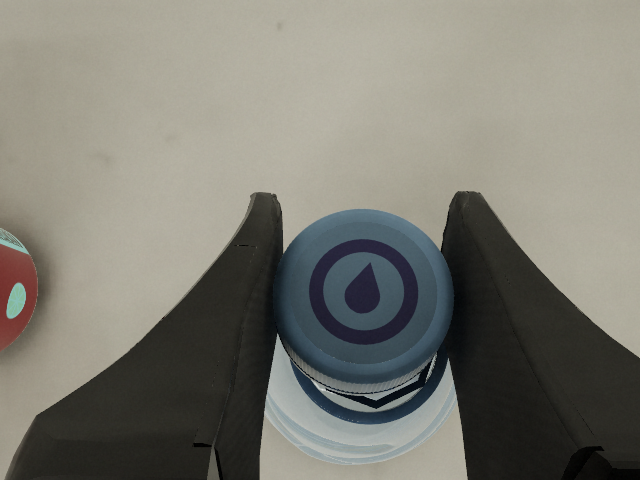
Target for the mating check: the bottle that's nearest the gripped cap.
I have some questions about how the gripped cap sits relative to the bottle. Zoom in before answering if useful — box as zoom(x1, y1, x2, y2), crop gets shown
zoom(250, 170, 540, 460)
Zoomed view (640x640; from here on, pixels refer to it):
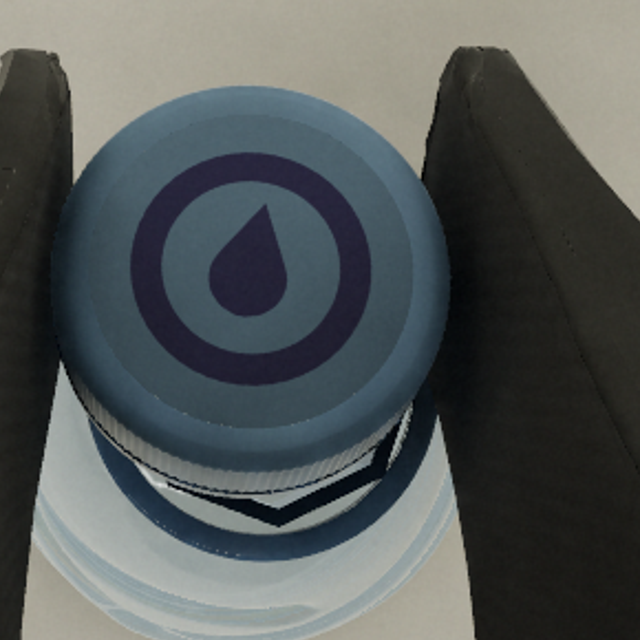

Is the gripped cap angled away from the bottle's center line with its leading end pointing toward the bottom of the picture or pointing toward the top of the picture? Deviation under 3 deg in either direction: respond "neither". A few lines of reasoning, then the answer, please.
Leading end at (242, 308)
10 mm back along its center line: (248, 277)
If it were straight, that would be at (248, 297)
The difference has a component of 19.9 px toward the top of the picture
At about 12.93 px/mm, that's 19.9 / 12.93 = 1.5 mm
Its tail end leans asin(1.5 / 10) = 9° that way, so its leading end points toward the bottom of the picture
Answer: Down

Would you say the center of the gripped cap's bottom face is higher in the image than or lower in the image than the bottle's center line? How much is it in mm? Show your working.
Leading end at (242, 308), bottle at (269, 372)
Gap along the axis ≈ 3.2 mm
Pushed straight on, it lands at (241, 311)
Its miss has a component of 61.1 px toward the top of the picture
Scale that way ≈ 11.8 px/mm
Offset = 61.1 / 11.8 = 5.2 mm
Answer: Higher, 5.2 mm
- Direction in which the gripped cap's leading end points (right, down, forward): [0.01, 0.33, 0.94]
